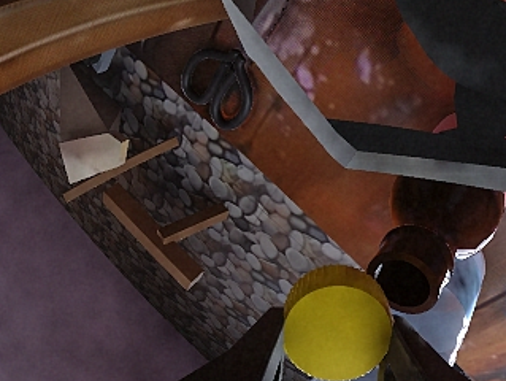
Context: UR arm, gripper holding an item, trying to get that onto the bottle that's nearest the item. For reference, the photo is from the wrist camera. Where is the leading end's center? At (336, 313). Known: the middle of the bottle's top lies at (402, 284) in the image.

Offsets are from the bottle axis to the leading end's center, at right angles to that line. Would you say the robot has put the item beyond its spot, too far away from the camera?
Yes
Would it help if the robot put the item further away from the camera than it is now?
No
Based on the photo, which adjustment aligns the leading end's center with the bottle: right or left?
Right
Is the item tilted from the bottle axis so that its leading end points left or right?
Left
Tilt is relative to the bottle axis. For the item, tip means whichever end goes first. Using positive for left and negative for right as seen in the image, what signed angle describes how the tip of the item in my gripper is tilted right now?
18°
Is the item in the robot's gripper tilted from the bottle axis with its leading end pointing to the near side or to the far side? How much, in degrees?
Far side, 31 deg
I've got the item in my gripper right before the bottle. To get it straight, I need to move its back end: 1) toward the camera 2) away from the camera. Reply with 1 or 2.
2
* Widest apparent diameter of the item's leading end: 104 px
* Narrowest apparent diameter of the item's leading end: 94 px
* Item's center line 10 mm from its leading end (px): (337, 329)
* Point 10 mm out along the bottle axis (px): (390, 304)
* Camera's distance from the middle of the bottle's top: 12.9 cm
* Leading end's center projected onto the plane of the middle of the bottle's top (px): (365, 272)
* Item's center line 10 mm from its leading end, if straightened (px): (319, 336)
